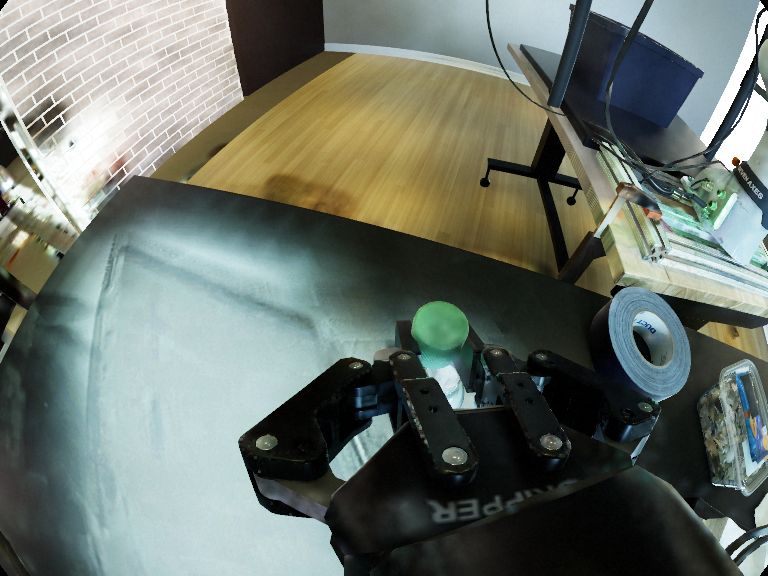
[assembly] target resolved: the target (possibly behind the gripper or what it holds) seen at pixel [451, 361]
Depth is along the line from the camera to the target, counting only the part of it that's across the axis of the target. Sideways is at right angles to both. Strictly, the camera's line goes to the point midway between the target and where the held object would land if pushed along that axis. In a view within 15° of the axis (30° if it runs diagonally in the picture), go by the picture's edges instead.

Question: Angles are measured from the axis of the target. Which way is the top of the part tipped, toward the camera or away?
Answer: away
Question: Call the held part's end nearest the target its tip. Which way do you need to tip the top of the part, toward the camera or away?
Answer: toward
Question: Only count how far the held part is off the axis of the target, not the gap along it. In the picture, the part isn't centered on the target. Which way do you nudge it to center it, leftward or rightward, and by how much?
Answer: Rightward, 12.0 mm
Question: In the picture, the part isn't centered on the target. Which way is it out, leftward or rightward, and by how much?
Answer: Leftward, 12.0 mm
